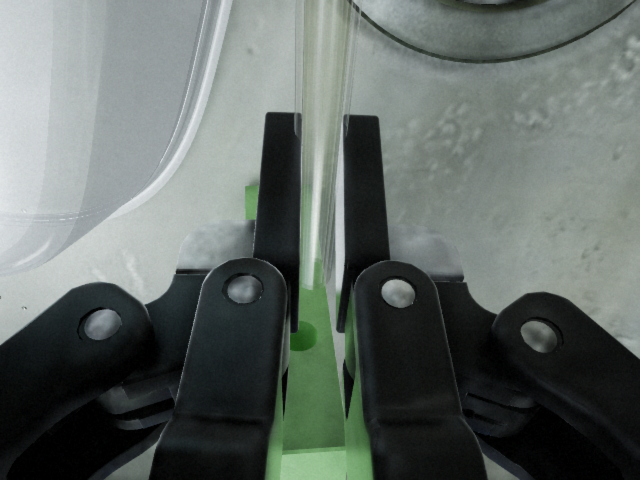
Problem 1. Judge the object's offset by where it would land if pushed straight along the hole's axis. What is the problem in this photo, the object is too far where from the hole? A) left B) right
B
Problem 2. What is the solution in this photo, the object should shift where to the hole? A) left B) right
A
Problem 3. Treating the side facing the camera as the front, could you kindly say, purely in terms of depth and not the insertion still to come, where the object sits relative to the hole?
Behind it
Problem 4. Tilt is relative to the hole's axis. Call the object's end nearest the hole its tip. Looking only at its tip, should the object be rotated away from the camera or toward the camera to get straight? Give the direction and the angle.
Toward the camera, 15°
